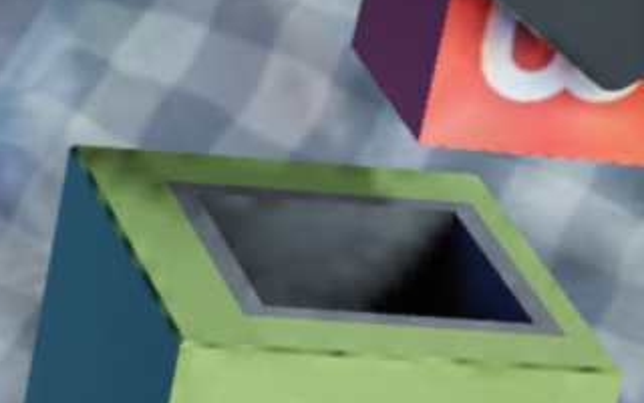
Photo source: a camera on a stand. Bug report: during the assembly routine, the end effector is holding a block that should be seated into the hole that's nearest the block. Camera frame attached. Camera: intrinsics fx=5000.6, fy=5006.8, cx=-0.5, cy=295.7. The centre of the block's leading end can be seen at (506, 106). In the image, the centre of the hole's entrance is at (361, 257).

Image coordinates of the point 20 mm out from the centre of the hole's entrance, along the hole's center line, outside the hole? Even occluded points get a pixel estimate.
(394, 98)

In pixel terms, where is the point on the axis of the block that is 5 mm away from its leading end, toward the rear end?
(516, 66)

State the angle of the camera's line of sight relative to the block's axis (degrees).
70.9

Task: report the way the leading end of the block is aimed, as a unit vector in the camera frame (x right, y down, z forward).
[-0.17, 0.91, 0.38]

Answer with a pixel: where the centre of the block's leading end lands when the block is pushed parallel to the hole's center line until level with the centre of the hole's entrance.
(470, 276)

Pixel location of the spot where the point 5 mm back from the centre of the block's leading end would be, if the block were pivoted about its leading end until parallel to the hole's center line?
(515, 66)
